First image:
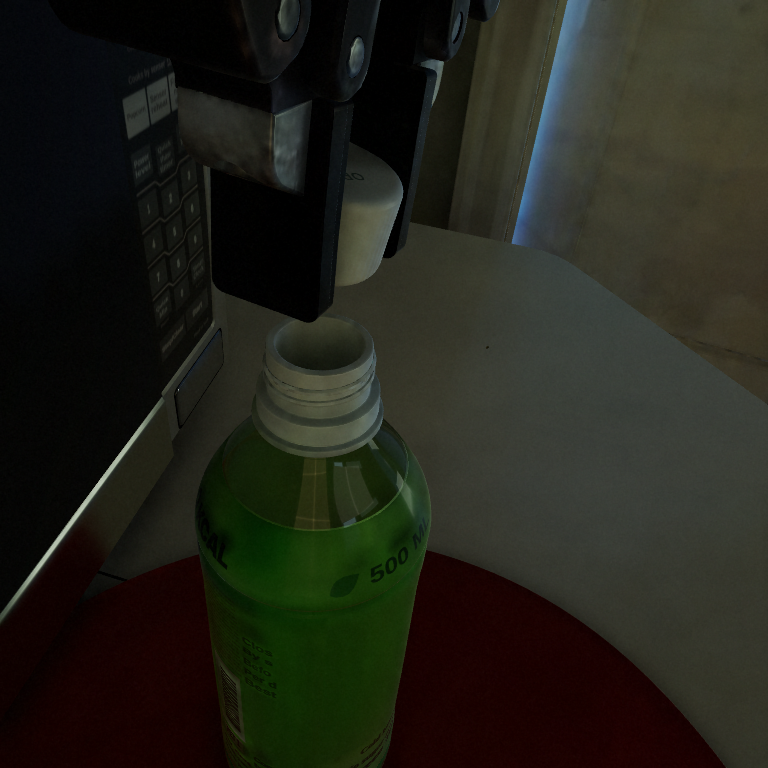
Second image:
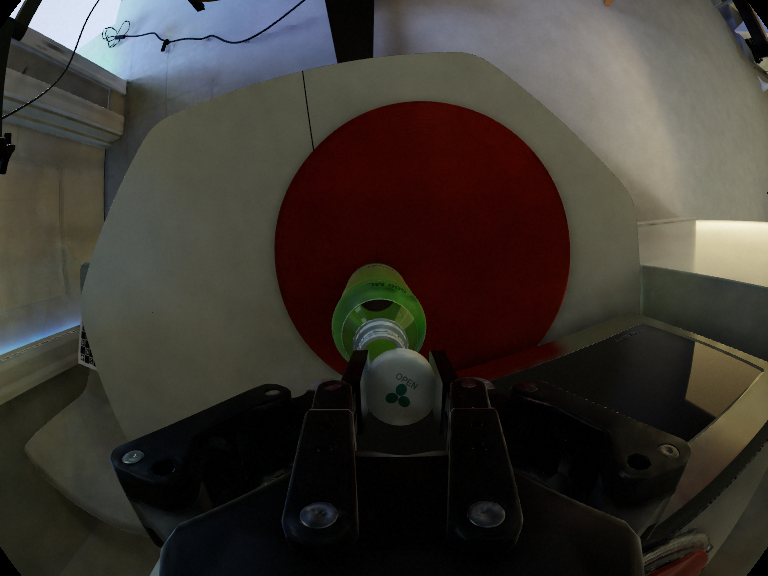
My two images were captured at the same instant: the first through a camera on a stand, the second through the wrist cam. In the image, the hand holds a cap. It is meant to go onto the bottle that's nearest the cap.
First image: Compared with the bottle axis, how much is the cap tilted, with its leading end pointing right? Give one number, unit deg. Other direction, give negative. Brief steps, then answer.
Leading end at (305, 244)
10 mm back along its center line: (317, 198)
If it were straight, that would be at (306, 196)
The difference has a component of 11.7 px right
At about 5.37 px/mm, that's 11.7 / 5.37 = 2.2 mm
Its back end leans asin(2.2 / 10) = 13° that way, so its leading end points left
So: -13
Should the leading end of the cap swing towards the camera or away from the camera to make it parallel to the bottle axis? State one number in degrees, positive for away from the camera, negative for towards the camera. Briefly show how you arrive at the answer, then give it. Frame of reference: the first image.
If it were straight, the cap would be seen about 62° from end-on
It's seen about 61° from end-on
Its back end leans 62 - 61 = 1° towards the camera, so its leading end points away from the camera
So: -1
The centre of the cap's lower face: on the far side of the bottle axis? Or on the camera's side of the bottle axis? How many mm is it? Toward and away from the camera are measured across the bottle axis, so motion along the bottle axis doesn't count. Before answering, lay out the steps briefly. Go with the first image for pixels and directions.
The first image: leading end at (305, 244), bottle at (320, 341)
The second image: leading end at (400, 380), bottle at (381, 358)
Let g be the gap along the axis, d the offset away from the first image's camera, and s the offset to the right in the first image
s ≈ -3.5 mm
In the first image it looks 19.0 mm out along the axis: 0.81 g + 0.59 d + 0.01 s = 19.0
In the second image it looks 7.2 mm across the axis (right is positive): -0.9 d - 0.43 s = 7.2
Solving: g = 28.1 mm, d = -6.3 mm
So: 6.3 mm to the camera's side
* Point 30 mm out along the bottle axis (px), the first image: (323, 222)
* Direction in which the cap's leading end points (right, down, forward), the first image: [-0.30, 0.73, 0.62]
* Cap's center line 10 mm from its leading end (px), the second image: (400, 386)
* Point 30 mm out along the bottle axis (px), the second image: (383, 383)
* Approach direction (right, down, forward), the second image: [-0.04, -0.16, 0.99]
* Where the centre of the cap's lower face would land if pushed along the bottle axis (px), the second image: (395, 357)
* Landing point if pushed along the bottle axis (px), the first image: (304, 358)
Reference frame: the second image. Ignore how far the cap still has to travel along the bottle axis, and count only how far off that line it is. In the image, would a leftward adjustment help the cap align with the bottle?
Yes
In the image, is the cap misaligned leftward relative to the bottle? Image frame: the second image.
No
